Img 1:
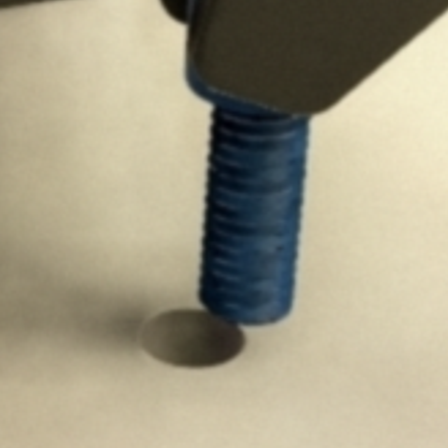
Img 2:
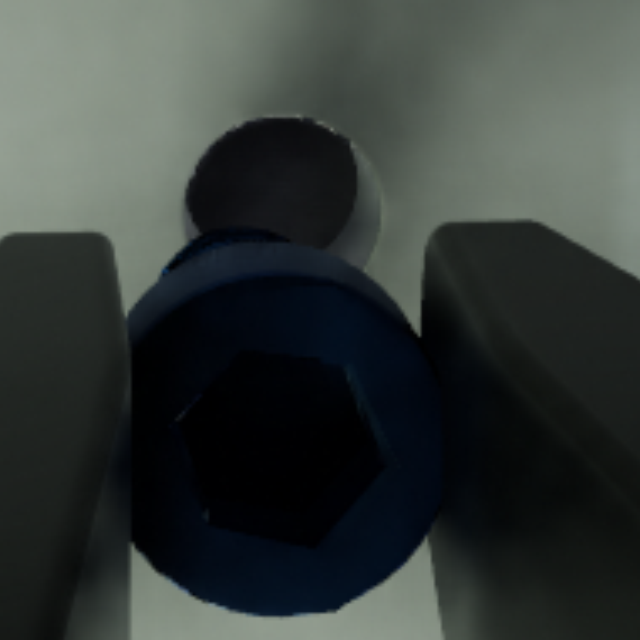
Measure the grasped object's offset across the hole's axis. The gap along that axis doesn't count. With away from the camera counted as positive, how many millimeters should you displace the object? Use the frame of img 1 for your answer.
1.3 mm

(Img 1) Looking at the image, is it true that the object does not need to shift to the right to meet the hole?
Yes

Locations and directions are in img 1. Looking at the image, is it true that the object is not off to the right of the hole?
No

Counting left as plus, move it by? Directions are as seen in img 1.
4.4 mm
